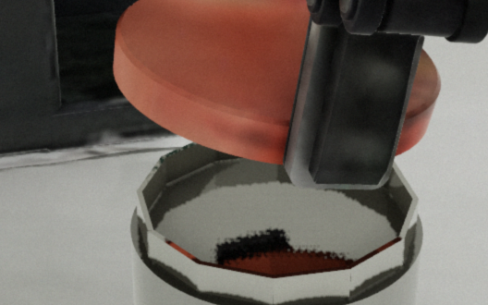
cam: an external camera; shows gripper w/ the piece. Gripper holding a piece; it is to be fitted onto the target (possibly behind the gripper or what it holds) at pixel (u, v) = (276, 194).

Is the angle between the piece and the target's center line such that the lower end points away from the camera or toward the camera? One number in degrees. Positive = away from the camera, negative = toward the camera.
-2.1
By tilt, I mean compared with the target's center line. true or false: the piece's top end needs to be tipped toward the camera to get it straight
true
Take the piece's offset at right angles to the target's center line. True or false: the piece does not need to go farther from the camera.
True
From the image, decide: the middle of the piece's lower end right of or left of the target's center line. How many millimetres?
1.7 mm left
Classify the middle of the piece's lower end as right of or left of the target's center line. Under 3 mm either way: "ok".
ok
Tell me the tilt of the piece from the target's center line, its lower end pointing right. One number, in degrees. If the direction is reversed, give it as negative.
-9.3
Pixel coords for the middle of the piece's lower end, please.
[271, 86]
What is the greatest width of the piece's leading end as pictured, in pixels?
321
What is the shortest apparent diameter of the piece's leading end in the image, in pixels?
137
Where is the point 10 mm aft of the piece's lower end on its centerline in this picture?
[278, 48]
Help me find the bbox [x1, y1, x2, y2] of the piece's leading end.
[112, 19, 429, 167]
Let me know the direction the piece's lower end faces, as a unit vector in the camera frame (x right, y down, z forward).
[-0.14, 0.87, 0.48]
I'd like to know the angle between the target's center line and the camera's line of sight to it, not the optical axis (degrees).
57.6
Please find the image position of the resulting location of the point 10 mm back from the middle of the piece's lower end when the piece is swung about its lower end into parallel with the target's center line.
[271, 48]
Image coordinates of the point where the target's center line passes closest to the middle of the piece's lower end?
[278, 91]
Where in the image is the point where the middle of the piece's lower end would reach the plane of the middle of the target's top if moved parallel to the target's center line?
[269, 189]
